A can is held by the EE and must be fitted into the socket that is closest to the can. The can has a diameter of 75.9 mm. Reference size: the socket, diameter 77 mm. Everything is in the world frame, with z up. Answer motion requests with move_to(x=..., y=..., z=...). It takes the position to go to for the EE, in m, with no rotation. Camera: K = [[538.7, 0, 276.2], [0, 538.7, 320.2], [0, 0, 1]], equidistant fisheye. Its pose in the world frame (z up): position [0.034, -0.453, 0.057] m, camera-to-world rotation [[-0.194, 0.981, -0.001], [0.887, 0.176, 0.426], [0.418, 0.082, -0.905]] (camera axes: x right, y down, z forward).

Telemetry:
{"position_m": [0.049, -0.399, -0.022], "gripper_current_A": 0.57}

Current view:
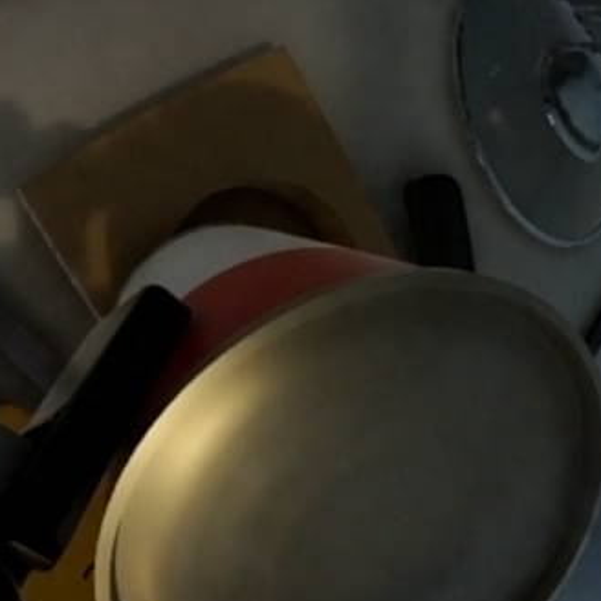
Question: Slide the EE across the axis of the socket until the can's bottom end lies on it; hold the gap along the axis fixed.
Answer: move_to(x=0.029, y=-0.384, z=-0.022)

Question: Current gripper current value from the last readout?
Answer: 0.57 A

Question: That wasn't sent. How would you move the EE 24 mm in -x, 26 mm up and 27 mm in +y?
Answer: move_to(x=0.025, y=-0.372, z=0.004)
